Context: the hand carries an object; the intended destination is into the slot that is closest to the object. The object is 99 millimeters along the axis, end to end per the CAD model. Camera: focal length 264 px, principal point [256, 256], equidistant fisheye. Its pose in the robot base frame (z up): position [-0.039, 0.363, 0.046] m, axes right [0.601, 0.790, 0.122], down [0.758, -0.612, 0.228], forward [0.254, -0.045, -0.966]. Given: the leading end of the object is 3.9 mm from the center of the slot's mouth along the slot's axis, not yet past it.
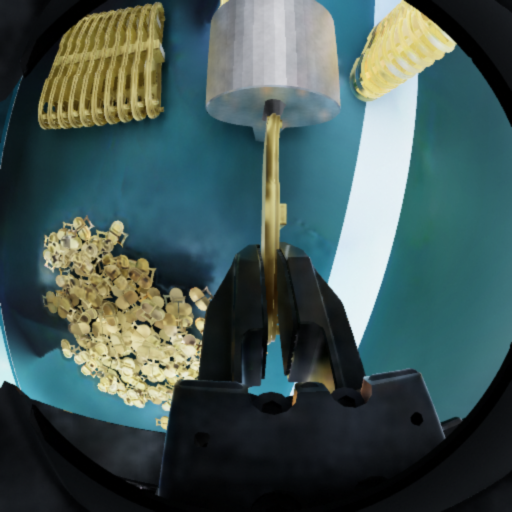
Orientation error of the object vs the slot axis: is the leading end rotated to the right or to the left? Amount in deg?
0°

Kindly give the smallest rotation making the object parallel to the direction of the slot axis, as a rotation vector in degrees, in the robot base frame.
[8, 10, 2]

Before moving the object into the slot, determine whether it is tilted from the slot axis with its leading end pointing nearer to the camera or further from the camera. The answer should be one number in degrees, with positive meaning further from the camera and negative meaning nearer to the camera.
13

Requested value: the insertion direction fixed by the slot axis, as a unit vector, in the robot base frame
[-0.79, 0.61, 0.00]
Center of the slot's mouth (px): [273, 111]
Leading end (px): [272, 119]
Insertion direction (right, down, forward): [0.01, -0.97, -0.23]
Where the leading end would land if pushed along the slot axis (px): [272, 111]
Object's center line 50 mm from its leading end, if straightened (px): [271, 226]
